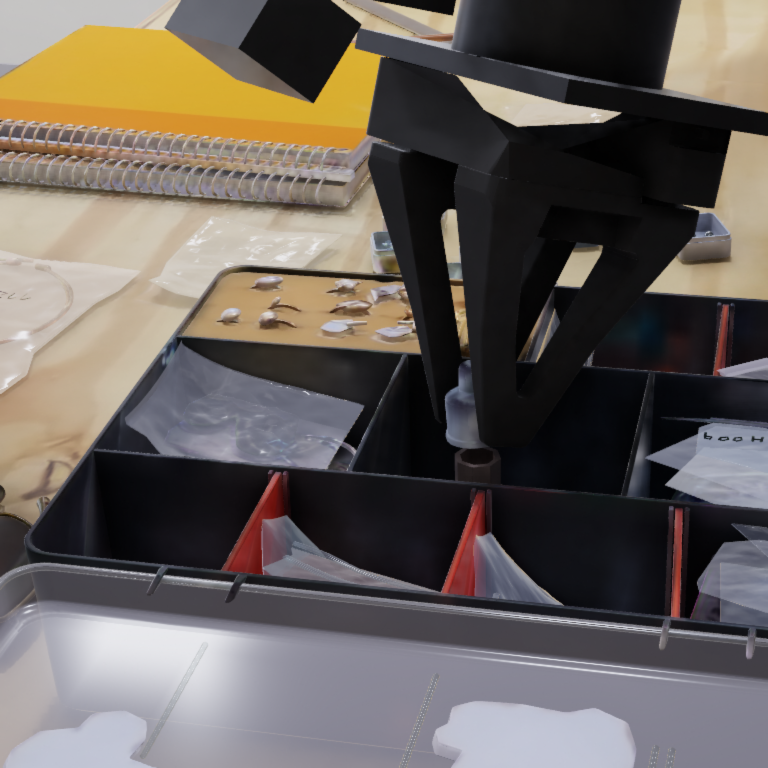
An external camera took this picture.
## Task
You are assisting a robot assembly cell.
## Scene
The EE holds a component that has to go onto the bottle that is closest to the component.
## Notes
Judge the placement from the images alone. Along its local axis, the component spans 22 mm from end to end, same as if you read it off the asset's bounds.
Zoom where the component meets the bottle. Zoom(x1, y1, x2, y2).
zoom(430, 350, 560, 480)
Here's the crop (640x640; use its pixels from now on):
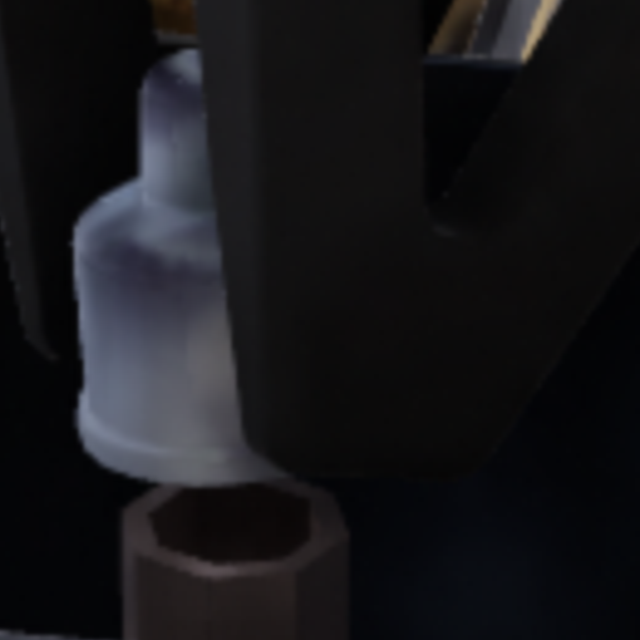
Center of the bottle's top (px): (234, 522)
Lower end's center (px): (227, 423)
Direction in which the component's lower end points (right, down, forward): [0.09, 0.92, 0.39]
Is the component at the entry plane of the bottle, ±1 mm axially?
No
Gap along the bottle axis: 4.2 mm
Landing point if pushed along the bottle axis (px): (228, 488)
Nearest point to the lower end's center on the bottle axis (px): (234, 457)
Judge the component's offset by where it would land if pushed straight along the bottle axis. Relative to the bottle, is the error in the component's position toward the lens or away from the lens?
Away from the lens
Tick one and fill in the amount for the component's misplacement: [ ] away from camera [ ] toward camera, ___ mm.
Away from camera, 3.9 mm
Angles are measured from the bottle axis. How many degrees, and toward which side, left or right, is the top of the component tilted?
4 degrees, left
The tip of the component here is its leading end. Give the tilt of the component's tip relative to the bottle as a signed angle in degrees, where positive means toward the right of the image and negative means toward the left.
+4°
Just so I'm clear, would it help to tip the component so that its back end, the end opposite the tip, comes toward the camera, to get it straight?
Yes
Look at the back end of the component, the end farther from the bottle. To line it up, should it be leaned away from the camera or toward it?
Toward it
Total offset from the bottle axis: 3.9 mm
